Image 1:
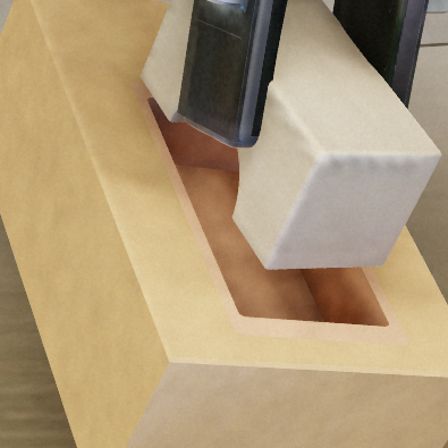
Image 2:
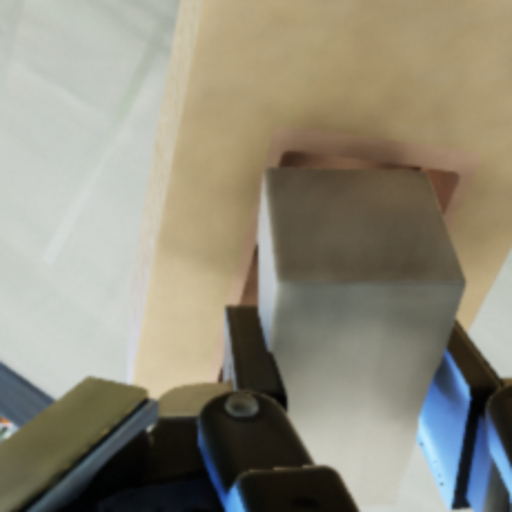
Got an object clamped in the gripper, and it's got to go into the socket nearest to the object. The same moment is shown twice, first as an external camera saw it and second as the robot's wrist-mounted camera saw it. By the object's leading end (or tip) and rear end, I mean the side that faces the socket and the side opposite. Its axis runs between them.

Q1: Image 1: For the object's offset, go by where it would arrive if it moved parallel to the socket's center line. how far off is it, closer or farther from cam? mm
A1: farther, 2.1 mm
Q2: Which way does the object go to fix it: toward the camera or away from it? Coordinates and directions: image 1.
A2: Toward the camera, 2.1 mm.
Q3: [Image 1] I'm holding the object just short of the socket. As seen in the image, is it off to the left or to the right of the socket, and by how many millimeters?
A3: To the left, 4.7 mm
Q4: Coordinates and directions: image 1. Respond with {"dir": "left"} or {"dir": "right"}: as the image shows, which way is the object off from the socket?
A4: {"dir": "left"}
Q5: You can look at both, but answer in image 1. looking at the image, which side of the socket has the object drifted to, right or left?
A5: left
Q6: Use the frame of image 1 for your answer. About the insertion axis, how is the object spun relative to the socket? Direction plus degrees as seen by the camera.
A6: CCW 7.5°
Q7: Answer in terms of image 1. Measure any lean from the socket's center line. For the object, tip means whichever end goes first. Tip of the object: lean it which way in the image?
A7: Left
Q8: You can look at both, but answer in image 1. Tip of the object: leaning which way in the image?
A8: Right
